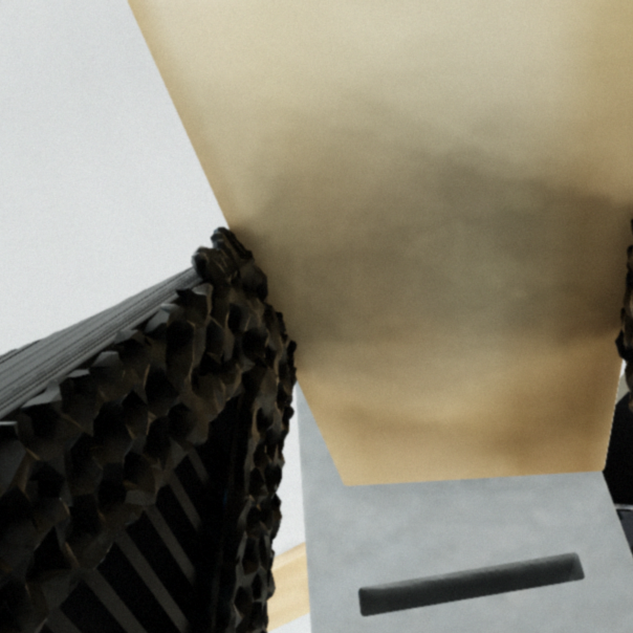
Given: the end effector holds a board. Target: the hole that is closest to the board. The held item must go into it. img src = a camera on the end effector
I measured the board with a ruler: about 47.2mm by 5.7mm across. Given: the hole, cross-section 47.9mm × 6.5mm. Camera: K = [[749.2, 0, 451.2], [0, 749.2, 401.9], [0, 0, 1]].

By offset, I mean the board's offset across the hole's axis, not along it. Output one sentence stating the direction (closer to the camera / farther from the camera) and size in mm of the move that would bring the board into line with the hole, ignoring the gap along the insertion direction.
Move it 7.0 mm closer to the camera.

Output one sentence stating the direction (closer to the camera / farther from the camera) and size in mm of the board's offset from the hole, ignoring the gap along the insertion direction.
The board is 7.0 mm farther from the camera.

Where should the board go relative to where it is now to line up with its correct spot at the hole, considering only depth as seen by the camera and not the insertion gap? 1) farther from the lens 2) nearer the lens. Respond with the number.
2

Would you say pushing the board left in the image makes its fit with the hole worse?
Yes

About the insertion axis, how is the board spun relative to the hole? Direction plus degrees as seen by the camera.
CW 9°

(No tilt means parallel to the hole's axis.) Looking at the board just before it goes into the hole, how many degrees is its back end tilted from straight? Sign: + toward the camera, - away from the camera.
+5°

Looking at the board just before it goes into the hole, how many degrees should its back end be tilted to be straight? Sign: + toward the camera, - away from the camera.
-5°

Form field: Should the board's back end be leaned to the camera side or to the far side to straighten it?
The back end should be leaned 5° to the far side.

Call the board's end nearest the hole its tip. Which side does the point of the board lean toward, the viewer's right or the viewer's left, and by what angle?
The viewer's right, 5°

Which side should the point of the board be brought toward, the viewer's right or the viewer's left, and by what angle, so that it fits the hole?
The viewer's left, 5°
